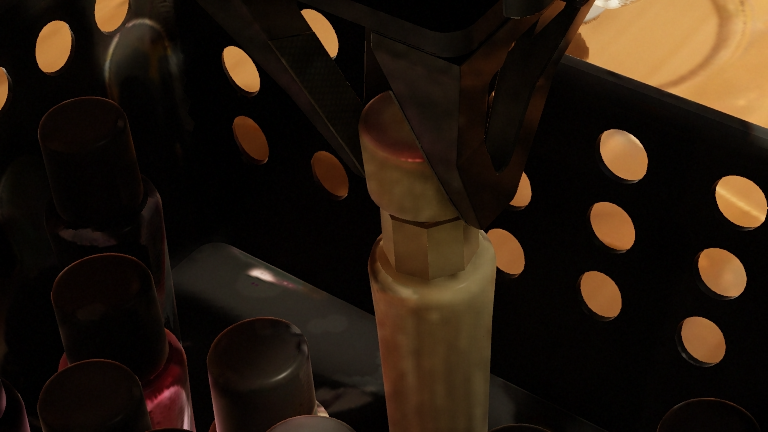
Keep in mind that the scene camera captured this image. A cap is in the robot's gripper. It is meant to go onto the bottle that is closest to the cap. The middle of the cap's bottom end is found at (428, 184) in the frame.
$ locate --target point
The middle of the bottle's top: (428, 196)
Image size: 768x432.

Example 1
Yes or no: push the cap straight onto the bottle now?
Yes. It's lined up and straight, so push it straight on.
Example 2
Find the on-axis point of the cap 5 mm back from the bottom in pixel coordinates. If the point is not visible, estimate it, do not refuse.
(427, 168)
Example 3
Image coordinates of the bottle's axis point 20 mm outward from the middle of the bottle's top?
(424, 127)
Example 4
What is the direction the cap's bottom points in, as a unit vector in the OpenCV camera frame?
[0.09, 0.72, 0.69]
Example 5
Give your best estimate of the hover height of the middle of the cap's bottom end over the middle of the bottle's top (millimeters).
3.8 mm
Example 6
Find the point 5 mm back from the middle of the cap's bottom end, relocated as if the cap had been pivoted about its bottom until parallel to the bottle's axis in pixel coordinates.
(427, 167)
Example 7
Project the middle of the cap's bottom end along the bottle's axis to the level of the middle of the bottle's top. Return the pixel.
(429, 196)
